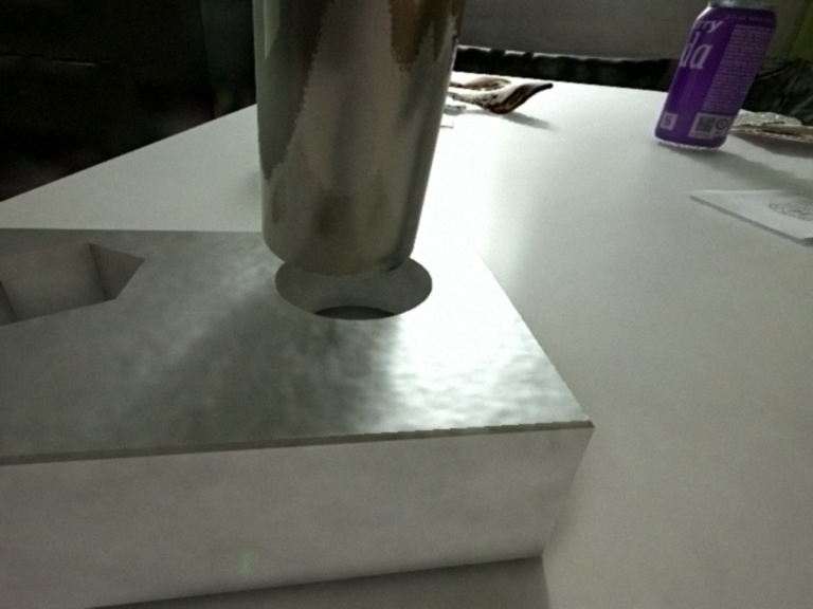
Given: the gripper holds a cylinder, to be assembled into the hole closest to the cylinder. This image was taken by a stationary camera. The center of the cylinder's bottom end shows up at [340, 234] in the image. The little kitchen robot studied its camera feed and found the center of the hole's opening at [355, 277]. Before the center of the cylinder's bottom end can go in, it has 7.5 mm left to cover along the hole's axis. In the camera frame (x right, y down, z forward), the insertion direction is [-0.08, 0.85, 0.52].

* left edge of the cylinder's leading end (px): [262, 227]
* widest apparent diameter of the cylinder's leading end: 153 px
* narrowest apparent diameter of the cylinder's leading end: 81 px
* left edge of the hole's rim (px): [275, 275]
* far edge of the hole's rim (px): [354, 245]
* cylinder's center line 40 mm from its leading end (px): [360, 20]
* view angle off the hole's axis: 62 degrees
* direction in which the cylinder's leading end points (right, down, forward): [-0.17, 0.75, 0.63]
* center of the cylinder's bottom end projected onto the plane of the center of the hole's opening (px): [340, 266]

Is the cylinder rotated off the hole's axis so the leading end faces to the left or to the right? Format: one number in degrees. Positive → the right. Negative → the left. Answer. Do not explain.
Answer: -4

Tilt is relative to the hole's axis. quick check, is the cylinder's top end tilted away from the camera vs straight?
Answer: no

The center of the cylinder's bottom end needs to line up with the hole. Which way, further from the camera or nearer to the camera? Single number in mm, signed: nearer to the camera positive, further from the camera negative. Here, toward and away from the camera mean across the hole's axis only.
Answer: 5
